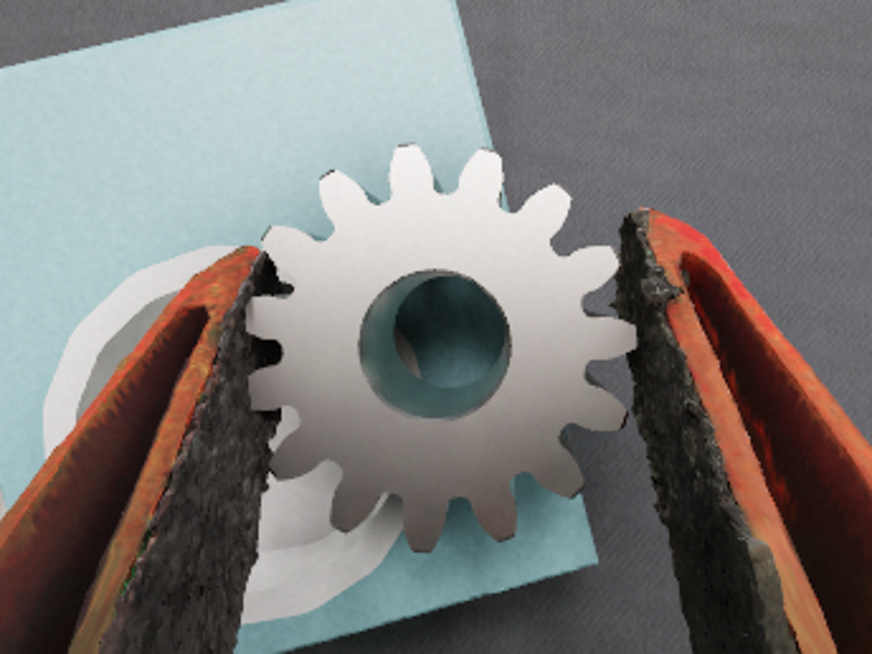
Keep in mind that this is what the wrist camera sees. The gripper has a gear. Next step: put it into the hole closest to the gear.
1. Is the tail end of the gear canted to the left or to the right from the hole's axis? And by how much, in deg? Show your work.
Leading end at (449, 331)
20 mm back along its center line: (438, 341)
If it were straight, that would be at (448, 352)
The difference has a component of 9.7 px to the left
At about 9.14 px/mm, that's 9.7 / 9.14 = 1.1 mm
Its tail end leans asin(1.1 / 20) = 3° that way, so its leading end points to the right
Final answer: Left, 3°

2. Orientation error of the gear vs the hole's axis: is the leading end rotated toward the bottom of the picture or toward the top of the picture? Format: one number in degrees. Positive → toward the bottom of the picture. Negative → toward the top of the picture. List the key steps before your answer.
Leading end at (449, 331)
20 mm back along its center line: (438, 341)
If it were straight, that would be at (448, 352)
The difference has a component of 10.6 px toward the top of the picture
At about 9.09 px/mm, that's 10.6 / 9.09 = 1.2 mm
Its tail end leans asin(1.2 / 20) = 3° that way, so its leading end points toward the bottom of the picture
Final answer: 3

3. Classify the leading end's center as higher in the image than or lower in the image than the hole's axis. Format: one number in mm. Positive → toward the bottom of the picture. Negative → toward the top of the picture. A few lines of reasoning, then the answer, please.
Leading end at (449, 331), hole at (240, 435)
Gap along the axis ≈ 7.0 mm
Pushed straight in, it lands at (450, 325)
Its miss has a component of 107.8 px toward the top of the picture
Scale that way ≈ 6.97 px/mm
Offset = 107.8 / 6.97 = 15.5 mm
Final answer: -15.5

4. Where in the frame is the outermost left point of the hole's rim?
(74, 438)

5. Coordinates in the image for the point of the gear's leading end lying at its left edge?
(292, 331)

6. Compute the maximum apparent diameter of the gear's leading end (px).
314 px

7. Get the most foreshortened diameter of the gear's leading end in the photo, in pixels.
309 px

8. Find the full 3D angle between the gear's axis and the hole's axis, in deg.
5°
